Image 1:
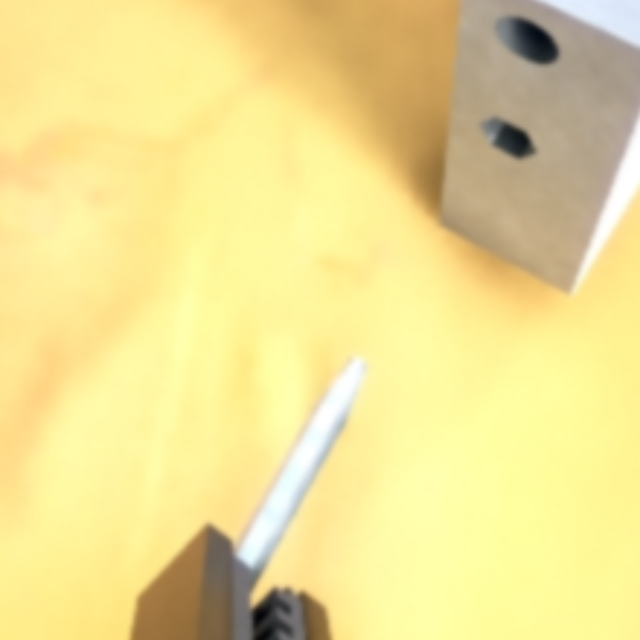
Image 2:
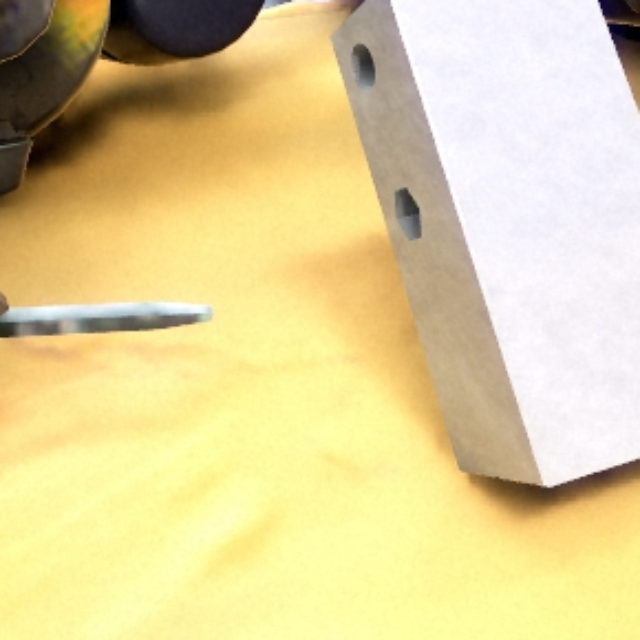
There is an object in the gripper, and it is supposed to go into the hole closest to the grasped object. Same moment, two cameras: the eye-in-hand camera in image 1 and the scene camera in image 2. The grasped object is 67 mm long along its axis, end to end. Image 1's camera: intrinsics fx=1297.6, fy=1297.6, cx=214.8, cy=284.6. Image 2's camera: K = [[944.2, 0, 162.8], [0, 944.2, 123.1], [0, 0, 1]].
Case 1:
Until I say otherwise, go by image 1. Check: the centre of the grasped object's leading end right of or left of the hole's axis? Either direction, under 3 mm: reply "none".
none
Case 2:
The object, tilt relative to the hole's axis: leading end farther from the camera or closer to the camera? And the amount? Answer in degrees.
farther, 11°
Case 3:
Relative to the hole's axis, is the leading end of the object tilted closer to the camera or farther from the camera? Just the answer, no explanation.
farther
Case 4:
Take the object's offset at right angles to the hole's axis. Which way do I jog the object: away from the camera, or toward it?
toward
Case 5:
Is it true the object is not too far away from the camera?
No
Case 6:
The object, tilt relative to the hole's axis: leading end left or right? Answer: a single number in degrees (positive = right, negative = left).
-3
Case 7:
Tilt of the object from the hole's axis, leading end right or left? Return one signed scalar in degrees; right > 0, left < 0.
-3
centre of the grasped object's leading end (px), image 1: [358, 362]
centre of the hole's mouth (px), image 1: [508, 138]
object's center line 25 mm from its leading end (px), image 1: [263, 533]
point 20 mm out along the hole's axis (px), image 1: [425, 267]
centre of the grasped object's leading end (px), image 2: [210, 313]
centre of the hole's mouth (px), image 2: [407, 214]
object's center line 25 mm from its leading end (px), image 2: [33, 322]
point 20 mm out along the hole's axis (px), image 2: [284, 243]
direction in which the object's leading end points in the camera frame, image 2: [0.96, 0.01, 0.28]
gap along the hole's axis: 32.7 mm
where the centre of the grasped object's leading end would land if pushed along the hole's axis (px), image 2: [416, 262]
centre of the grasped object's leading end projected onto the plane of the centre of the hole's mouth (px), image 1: [491, 156]
